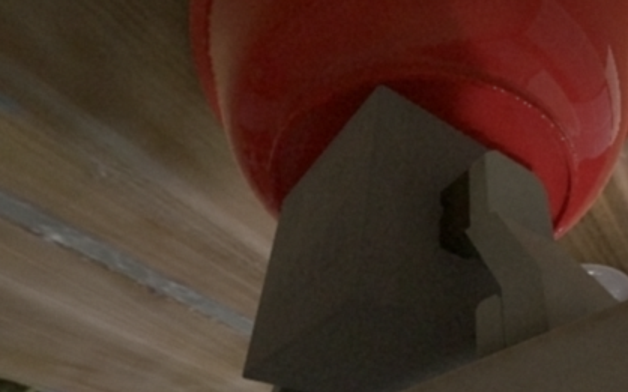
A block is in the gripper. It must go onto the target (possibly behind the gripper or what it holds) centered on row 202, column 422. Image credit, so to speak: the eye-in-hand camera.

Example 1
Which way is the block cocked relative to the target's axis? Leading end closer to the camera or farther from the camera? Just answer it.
Closer
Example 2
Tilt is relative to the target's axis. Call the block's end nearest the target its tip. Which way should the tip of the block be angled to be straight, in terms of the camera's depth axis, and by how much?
Away from the camera, 3°
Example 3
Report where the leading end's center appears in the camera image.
[408, 190]
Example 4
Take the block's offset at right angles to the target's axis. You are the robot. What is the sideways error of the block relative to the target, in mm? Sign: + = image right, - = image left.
-4.5 mm
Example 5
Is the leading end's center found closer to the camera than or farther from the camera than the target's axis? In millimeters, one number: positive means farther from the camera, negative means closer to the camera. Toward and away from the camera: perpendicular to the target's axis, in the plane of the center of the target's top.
-7.7
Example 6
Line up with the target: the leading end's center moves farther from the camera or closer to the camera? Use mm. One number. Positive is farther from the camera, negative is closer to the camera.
+7.7
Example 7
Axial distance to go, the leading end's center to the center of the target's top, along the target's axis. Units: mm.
2.5 mm
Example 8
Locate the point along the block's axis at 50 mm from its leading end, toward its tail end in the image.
[400, 359]
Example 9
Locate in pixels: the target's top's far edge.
[418, 266]
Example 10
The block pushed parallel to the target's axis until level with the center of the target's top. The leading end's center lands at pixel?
[408, 183]
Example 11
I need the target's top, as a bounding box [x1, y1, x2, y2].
[307, 108, 538, 266]
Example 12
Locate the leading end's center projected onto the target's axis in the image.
[422, 208]
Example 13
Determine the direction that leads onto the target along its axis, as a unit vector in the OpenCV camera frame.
[0.02, -0.79, 0.62]
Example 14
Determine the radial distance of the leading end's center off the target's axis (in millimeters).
8.9 mm
